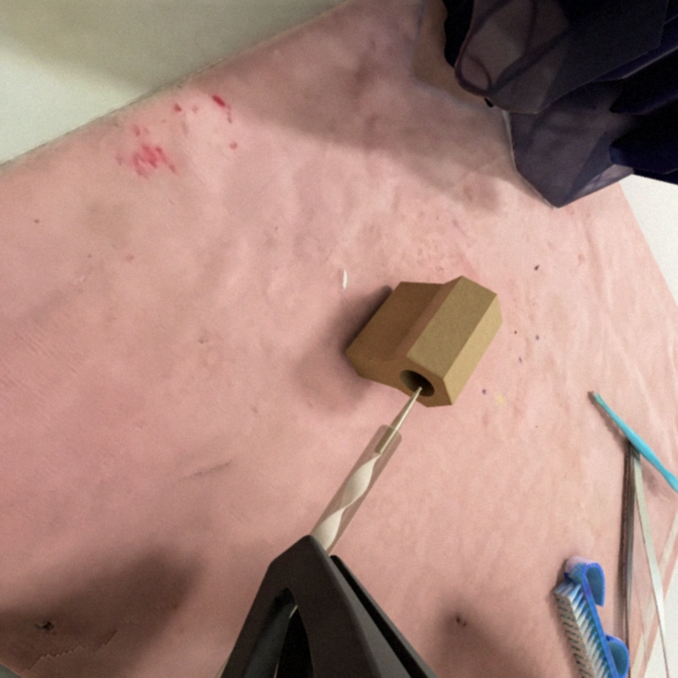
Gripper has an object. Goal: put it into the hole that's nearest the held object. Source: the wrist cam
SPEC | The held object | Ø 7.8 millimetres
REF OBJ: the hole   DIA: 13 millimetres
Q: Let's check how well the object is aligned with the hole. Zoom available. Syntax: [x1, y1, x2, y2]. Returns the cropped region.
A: [360, 320, 530, 490]
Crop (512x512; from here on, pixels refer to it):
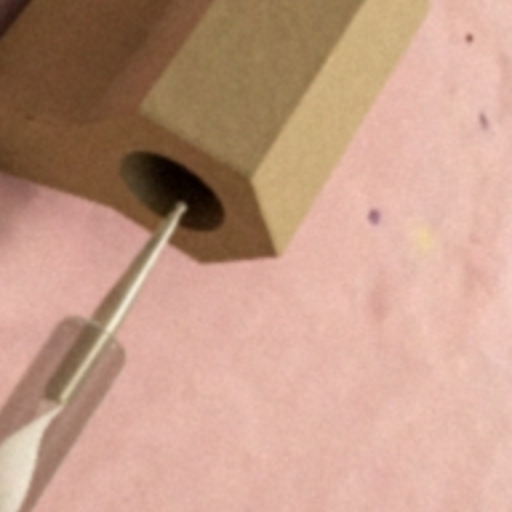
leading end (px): x=183, y=202
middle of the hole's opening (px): x=171, y=192
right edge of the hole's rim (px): x=222, y=225
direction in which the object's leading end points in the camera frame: [0.57, -0.74, 0.36]
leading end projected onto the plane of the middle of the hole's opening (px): x=206, y=167
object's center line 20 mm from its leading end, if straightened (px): x=82, y=356

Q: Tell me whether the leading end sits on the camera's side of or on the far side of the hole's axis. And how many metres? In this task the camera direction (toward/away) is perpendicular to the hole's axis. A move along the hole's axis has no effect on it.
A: 0.009 m to the camera's side

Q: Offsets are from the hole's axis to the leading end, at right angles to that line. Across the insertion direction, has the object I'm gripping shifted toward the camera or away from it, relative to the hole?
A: It has shifted toward the camera.

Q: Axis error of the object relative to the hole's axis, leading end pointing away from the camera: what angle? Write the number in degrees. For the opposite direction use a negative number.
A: -6

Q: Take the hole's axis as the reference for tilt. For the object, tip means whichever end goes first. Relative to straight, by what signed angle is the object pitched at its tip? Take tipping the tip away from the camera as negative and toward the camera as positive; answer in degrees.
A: +6°
